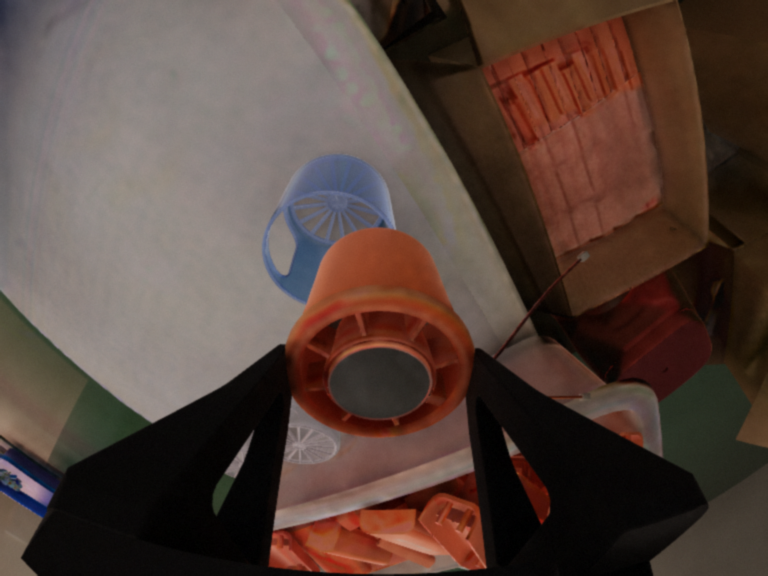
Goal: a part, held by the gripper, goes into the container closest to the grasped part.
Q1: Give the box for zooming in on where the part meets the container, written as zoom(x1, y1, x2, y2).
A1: zoom(160, 90, 510, 440)
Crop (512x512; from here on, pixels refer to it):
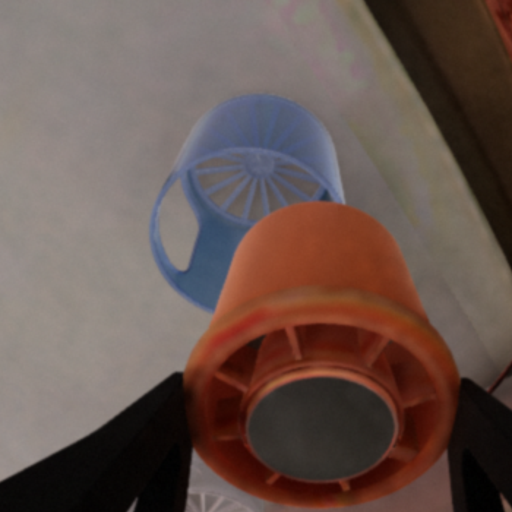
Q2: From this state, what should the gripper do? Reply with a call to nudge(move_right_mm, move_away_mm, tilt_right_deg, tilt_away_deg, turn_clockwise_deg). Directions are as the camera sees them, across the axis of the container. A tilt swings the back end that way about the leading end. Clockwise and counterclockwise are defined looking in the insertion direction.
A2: nudge(-19.7, -9.8, 2, 6, 0)
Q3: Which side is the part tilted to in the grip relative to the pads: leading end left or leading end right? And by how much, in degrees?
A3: left, 1°
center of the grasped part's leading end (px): [318, 282]
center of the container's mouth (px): [248, 242]
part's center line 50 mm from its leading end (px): [321, 403]
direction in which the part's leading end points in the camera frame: [-0.02, -0.51, 0.86]
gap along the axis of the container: 4.4 mm
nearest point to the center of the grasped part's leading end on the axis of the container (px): [247, 250]
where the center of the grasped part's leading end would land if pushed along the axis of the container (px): [317, 273]
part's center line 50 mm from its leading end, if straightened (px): [326, 419]
